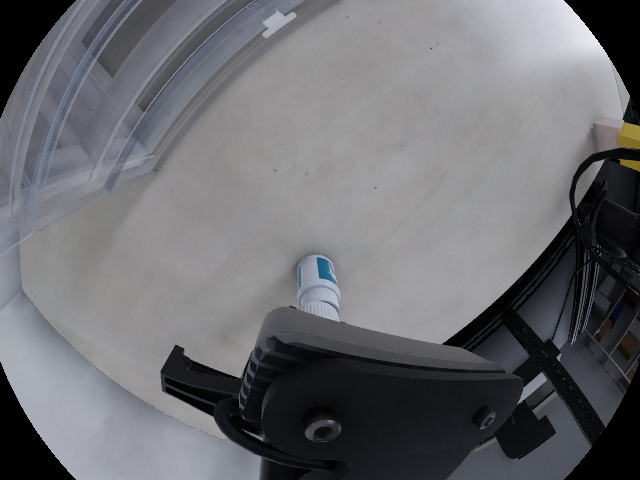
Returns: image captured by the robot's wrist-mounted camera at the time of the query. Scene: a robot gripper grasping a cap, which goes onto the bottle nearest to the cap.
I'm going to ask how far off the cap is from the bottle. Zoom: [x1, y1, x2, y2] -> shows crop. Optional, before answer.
[260, 260, 360, 360]
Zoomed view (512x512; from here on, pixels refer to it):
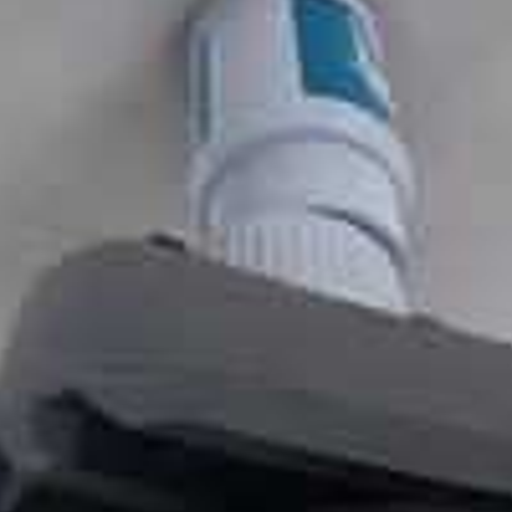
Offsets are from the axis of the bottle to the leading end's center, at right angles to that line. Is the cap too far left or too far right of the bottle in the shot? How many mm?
Left, 4.3 mm
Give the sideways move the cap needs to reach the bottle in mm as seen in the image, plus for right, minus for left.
+4.3 mm
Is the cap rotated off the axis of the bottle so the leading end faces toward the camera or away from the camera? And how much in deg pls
away, 3 degrees
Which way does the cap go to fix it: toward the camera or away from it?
Toward the camera, 2.0 mm.
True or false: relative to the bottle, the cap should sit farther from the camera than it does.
False
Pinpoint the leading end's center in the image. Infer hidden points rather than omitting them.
(285, 300)
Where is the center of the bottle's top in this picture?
(311, 281)
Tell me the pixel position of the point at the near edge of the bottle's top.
(303, 206)
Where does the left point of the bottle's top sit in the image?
(211, 291)
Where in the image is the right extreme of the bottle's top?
(410, 270)
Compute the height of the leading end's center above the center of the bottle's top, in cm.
0.14 cm
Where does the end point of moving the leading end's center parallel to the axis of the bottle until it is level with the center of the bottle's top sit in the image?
(284, 294)
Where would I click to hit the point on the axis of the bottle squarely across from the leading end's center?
(311, 288)
